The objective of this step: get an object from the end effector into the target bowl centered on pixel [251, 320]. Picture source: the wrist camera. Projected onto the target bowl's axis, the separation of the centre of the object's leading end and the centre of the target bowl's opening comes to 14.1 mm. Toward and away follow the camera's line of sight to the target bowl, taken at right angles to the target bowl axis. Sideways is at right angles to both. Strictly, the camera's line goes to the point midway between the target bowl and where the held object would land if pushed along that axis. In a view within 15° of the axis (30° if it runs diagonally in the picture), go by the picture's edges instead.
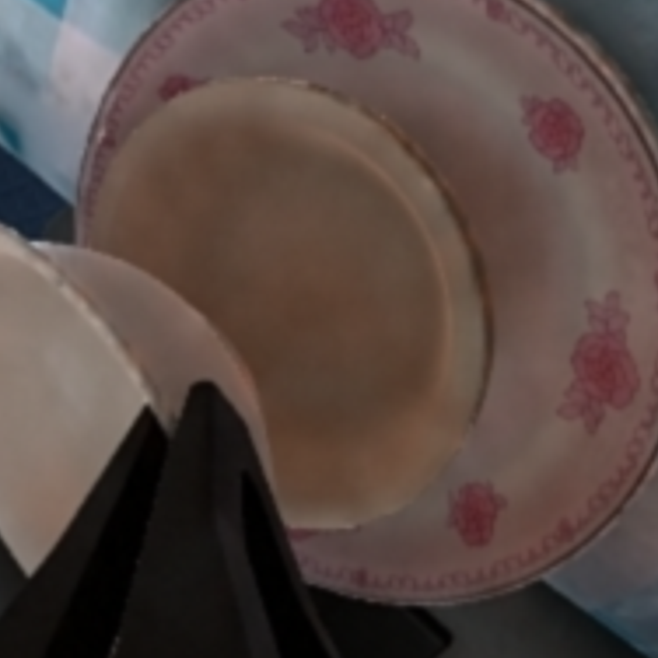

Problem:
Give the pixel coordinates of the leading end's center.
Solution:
(193, 389)
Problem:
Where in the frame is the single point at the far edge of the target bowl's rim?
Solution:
(132, 388)
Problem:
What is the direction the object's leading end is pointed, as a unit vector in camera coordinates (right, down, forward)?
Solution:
[0.71, -0.40, 0.58]
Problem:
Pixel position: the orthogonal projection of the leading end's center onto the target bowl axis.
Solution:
(217, 338)
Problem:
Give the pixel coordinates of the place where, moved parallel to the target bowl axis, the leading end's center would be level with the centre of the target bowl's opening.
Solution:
(226, 370)
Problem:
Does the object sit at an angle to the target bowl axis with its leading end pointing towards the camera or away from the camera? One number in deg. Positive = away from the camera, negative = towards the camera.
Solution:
-11
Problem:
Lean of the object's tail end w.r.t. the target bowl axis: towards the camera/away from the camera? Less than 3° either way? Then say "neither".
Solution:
away
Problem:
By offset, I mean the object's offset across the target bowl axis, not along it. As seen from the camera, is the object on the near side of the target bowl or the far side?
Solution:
far
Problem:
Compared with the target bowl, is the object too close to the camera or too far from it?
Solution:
Too far
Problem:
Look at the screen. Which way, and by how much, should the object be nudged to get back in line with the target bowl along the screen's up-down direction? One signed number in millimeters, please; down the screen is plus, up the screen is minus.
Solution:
-8.2 mm
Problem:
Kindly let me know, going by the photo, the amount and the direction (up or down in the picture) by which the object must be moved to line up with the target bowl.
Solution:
Up, 8.2 mm
